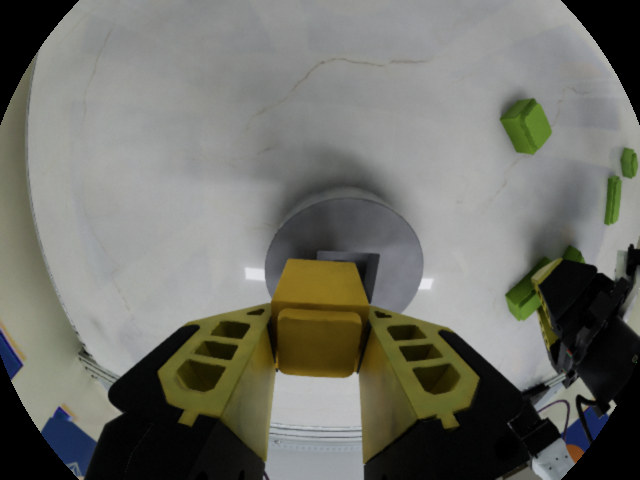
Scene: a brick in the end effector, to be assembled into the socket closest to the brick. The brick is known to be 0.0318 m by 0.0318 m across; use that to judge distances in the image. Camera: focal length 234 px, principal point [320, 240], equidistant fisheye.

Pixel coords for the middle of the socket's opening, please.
[346, 279]
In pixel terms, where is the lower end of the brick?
[319, 290]
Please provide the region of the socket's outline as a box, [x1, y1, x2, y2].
[314, 250, 380, 304]
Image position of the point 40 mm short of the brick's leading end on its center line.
[317, 345]
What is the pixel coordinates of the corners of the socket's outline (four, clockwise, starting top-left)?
[317, 250], [380, 253], [370, 304], [314, 302]
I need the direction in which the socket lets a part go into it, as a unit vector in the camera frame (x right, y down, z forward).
[0.01, -0.37, 0.93]
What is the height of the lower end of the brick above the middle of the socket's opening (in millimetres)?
15 mm
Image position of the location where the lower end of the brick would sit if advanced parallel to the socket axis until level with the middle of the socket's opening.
[319, 275]
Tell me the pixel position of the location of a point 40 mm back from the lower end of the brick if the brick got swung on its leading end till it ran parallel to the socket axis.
[317, 353]
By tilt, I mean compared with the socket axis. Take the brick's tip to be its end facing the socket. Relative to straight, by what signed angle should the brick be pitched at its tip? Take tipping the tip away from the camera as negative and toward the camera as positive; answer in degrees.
+6°
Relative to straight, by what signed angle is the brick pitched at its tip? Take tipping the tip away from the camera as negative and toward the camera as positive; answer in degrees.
-6°
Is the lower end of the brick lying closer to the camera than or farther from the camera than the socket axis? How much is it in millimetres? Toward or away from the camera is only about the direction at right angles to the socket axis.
Closer, 4 mm
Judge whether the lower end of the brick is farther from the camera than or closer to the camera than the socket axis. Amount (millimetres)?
Closer, 4 mm
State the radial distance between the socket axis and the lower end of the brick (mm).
15 mm
